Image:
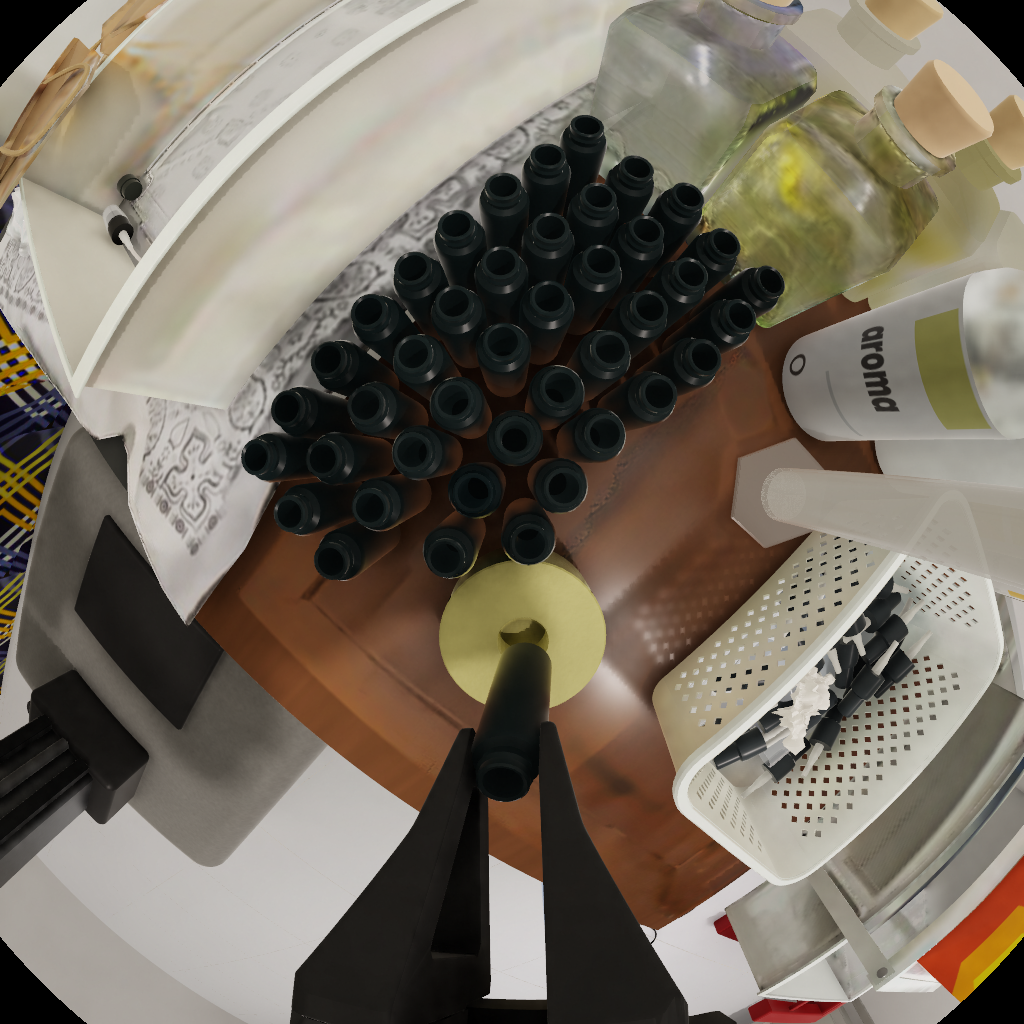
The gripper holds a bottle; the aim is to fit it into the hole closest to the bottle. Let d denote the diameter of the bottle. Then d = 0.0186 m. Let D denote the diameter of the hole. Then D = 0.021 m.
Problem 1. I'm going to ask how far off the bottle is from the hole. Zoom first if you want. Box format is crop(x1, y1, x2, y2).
crop(410, 530, 660, 780)
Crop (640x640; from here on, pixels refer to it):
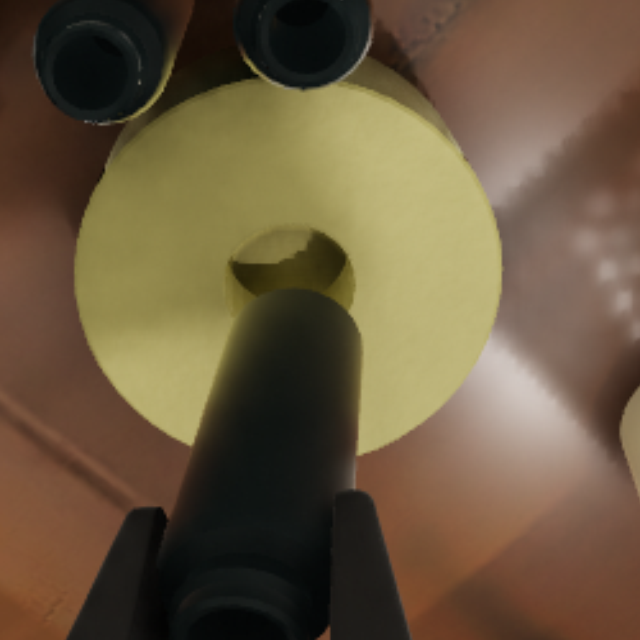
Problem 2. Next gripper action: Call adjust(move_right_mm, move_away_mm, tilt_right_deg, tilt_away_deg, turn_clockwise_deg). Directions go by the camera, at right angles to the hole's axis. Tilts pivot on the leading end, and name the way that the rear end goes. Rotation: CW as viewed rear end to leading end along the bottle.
adjust(-0.3, 2.0, 6, -1, 0)
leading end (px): [294, 347]
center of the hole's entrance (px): [289, 286]
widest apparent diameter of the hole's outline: 133 px
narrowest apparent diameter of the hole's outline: 121 px
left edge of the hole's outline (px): [222, 289]
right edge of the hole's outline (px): [355, 282]
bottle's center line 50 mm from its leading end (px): [254, 563]
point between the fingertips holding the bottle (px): [258, 521]
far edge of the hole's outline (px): [292, 345]
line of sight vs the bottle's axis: 27°
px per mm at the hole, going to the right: 6.3
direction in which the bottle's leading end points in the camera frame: [0.11, -0.13, 0.99]
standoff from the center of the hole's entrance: 26.7 mm
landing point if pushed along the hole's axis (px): [290, 274]
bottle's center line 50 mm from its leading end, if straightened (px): [307, 558]
